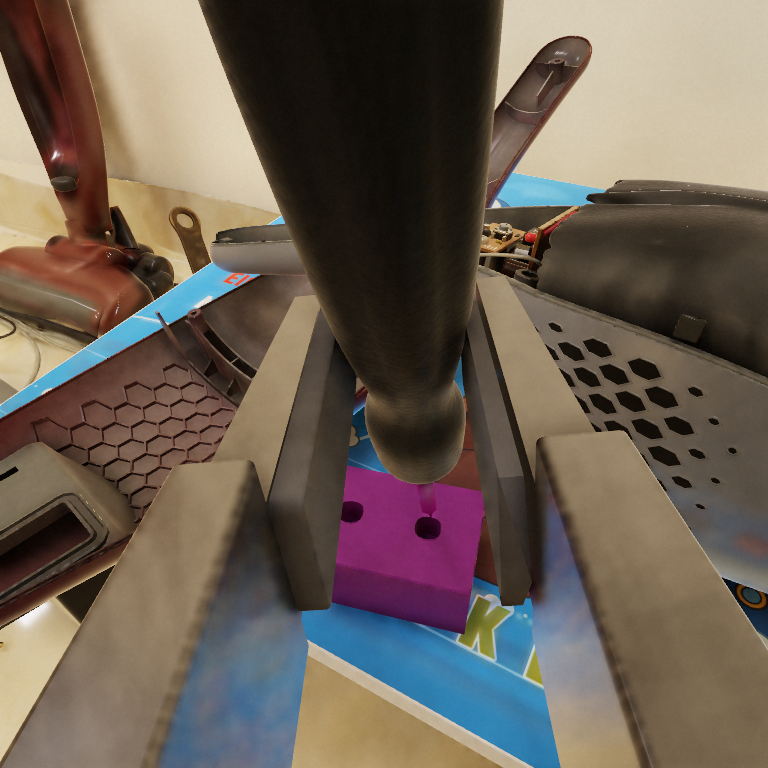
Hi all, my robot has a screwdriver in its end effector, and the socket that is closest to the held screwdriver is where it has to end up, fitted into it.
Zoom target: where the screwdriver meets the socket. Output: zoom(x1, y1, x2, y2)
zoom(380, 420, 510, 550)
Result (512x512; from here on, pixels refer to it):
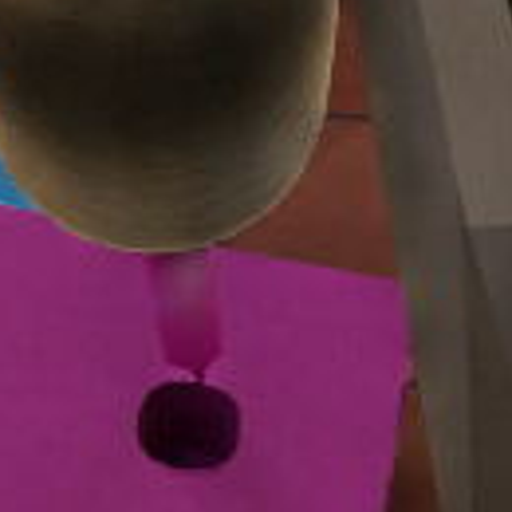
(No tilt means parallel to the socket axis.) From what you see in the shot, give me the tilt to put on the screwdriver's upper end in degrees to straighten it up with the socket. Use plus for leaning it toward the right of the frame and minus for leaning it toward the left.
2.3°
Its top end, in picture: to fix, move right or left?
right
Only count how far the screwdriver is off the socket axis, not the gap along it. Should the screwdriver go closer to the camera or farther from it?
Closer
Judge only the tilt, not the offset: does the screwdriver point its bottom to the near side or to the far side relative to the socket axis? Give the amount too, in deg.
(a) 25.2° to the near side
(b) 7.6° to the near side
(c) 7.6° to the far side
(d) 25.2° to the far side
d
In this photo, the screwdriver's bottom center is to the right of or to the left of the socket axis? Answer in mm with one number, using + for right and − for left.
+0.3
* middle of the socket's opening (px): [189, 424]
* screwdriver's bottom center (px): [195, 368]
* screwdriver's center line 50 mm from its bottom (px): [173, 211]
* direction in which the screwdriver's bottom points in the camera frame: [0.10, 0.40, 0.91]
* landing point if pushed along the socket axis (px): [193, 406]
